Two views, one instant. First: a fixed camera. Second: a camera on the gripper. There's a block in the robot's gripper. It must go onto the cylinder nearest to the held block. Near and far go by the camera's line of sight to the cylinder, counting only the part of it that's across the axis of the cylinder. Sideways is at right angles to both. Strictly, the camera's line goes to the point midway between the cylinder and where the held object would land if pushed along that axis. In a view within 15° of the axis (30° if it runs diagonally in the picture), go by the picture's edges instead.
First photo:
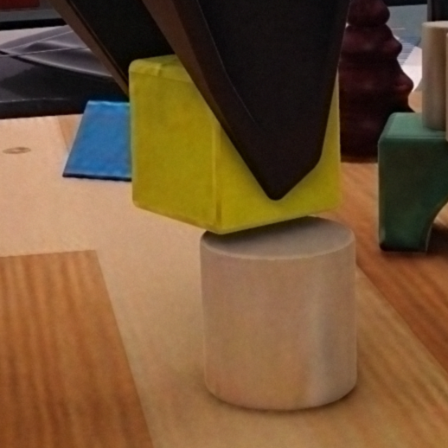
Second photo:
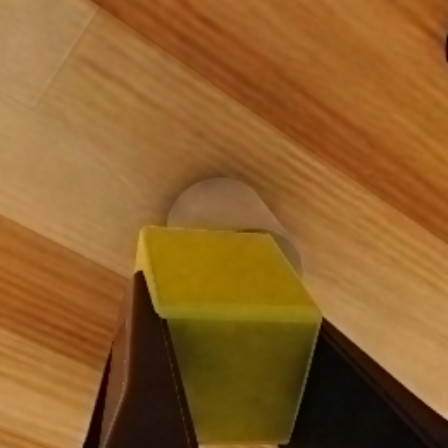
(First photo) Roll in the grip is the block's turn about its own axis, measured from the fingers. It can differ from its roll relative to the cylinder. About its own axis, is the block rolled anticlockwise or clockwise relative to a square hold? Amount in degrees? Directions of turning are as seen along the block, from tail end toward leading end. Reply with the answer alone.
5.1 degrees anticlockwise
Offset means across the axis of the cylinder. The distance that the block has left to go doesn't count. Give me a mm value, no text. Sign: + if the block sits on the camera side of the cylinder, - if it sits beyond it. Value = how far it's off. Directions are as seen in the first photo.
-10
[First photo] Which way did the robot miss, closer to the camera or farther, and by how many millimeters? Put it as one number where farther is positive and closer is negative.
+10 mm
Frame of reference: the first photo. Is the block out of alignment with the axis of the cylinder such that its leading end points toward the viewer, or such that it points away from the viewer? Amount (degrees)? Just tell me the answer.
1.3 degrees toward
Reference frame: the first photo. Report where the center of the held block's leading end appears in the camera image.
(235, 208)
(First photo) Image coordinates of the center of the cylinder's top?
(276, 233)
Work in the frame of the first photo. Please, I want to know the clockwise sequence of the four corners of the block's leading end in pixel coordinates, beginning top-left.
(130, 208), (251, 184), (343, 209), (217, 237)
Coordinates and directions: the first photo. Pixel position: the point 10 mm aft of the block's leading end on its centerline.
(233, 158)
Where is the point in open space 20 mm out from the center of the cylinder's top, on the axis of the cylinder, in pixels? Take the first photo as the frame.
(274, 128)
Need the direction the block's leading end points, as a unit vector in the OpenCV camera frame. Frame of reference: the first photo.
[0.05, 0.97, 0.26]
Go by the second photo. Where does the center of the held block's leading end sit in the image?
(196, 286)
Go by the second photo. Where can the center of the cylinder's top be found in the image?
(247, 282)
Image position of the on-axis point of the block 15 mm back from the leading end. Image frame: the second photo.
(211, 330)
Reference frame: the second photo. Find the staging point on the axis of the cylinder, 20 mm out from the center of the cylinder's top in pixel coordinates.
(277, 341)
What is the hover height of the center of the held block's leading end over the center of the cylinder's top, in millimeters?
2
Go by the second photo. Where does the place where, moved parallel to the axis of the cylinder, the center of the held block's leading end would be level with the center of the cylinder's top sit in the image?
(194, 281)
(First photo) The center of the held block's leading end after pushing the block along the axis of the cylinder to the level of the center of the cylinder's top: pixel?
(236, 220)
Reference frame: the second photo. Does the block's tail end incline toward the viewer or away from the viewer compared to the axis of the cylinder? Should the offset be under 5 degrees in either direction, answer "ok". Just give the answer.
ok
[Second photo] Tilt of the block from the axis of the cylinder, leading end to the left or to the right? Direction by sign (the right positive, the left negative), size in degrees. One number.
0.7
